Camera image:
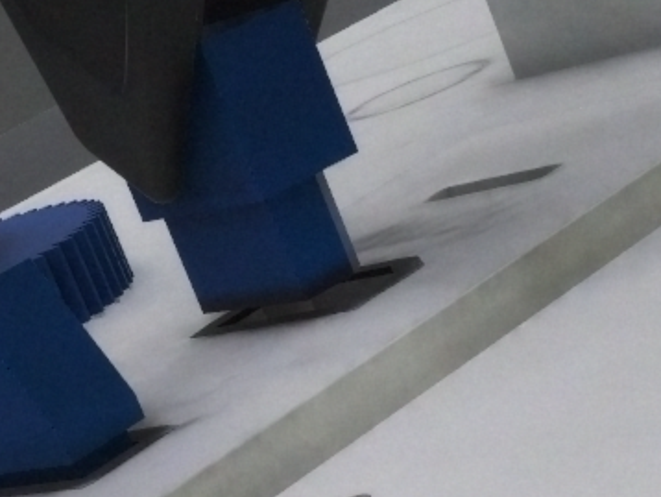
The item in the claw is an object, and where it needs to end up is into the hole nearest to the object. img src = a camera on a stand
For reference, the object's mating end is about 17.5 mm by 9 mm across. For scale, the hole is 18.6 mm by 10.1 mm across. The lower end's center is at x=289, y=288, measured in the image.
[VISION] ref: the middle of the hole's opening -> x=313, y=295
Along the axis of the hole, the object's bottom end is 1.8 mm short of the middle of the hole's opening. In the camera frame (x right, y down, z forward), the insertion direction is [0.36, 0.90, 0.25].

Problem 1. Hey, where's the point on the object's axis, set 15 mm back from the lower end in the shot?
x=228, y=138
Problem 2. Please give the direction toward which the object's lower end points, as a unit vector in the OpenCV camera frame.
[0.36, 0.90, 0.23]
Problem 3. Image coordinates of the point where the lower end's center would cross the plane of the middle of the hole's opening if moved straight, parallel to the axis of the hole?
x=297, y=305
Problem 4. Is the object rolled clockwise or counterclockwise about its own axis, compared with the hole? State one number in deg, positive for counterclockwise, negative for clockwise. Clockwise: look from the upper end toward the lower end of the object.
-10
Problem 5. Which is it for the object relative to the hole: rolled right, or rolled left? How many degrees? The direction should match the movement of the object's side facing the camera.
10° left
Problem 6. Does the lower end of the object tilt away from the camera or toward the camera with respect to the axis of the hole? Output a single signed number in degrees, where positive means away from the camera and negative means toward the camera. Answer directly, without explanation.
-1
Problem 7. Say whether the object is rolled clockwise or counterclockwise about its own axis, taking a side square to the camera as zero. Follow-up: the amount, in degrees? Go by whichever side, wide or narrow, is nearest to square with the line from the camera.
33° counterclockwise
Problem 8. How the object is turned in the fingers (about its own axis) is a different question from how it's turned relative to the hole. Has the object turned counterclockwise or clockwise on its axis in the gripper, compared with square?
clockwise
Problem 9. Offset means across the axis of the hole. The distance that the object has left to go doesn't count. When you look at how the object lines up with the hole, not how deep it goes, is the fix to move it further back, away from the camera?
Yes
